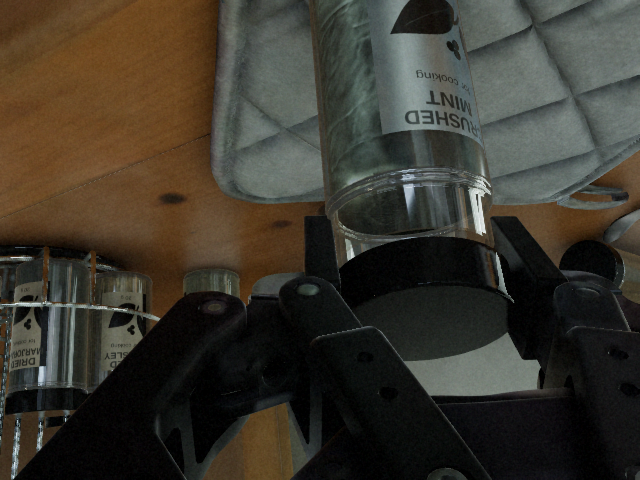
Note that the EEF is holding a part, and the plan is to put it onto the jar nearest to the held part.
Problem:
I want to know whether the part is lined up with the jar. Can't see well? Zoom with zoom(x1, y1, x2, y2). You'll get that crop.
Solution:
zoom(310, 110, 590, 390)
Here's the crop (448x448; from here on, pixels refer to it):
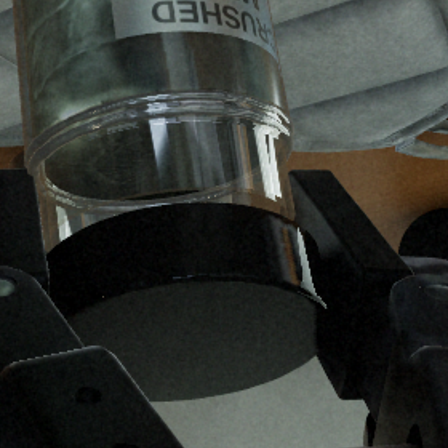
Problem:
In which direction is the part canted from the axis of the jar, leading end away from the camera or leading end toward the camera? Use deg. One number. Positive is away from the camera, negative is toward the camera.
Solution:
12.6
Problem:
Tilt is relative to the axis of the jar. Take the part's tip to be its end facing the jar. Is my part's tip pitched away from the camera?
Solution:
Yes.
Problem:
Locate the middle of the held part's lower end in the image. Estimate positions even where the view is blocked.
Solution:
(174, 277)
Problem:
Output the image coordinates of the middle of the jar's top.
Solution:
(167, 233)
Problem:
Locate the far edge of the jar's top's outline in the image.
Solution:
(171, 267)
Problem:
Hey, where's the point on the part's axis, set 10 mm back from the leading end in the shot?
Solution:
(182, 334)
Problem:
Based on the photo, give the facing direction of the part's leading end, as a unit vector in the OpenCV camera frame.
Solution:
[-0.04, -0.84, 0.54]
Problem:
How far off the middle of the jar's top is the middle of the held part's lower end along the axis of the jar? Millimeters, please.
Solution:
7.2 mm
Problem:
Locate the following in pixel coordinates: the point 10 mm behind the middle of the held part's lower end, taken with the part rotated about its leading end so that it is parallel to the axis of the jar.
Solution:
(182, 339)
